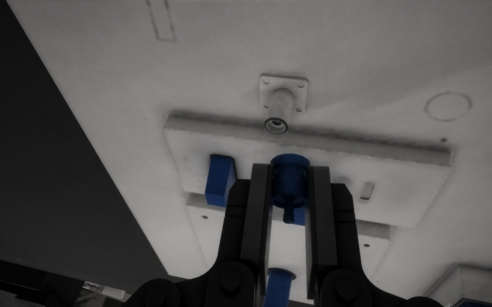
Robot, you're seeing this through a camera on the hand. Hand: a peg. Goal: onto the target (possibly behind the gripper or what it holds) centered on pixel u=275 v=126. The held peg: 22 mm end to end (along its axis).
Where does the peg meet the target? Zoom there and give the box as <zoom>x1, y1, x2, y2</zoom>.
<zoom>210, 110, 370, 270</zoom>
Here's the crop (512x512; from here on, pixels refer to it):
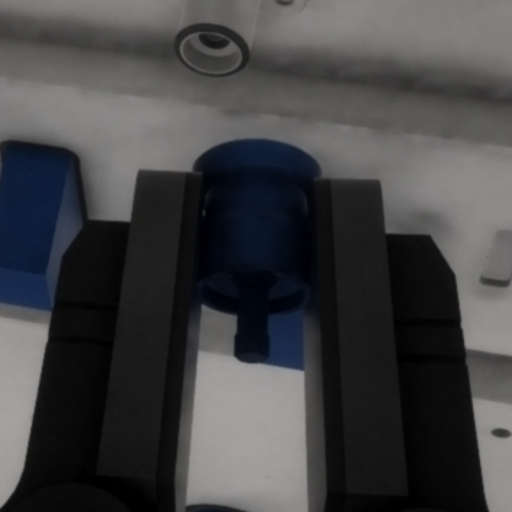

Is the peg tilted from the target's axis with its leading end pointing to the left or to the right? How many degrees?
left, 8°

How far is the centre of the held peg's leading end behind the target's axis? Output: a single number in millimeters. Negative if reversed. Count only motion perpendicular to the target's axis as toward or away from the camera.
9.1

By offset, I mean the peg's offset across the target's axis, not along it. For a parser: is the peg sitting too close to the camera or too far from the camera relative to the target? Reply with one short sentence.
It is too far from the camera.

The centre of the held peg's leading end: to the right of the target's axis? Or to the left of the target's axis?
right

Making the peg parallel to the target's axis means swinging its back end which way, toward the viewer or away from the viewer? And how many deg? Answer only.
toward, 6°

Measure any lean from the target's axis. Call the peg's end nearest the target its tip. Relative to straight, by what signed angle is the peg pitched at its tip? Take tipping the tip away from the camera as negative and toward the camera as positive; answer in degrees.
+6°

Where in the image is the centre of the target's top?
(210, 53)

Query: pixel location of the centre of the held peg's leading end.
(256, 169)

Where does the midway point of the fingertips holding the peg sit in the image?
(254, 280)

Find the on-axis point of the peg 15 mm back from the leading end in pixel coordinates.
(253, 294)

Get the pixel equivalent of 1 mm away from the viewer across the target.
6.0

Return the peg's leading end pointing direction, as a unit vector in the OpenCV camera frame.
[0.08, -0.86, 0.51]

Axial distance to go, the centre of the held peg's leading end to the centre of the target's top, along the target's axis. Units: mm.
7.5 mm

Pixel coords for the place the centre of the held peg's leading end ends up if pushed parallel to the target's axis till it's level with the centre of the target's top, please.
(266, 117)
